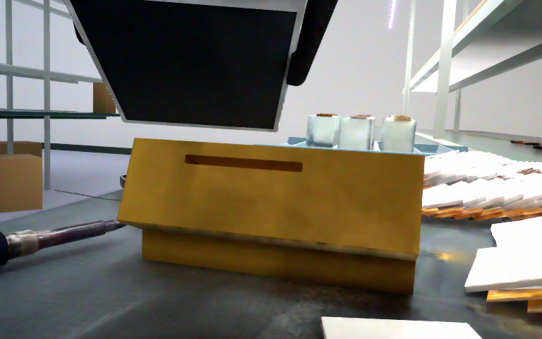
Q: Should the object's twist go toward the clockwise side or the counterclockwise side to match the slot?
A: clockwise
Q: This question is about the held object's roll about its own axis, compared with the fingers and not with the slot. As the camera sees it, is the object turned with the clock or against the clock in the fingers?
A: against
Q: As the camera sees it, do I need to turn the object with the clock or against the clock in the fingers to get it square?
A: with
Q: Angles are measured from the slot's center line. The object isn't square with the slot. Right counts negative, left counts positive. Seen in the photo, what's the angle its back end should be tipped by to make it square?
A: 17°
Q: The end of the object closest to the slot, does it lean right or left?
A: It leans left.
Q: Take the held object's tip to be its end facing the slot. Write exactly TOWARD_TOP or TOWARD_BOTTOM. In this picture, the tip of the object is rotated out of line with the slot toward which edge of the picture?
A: TOWARD_BOTTOM
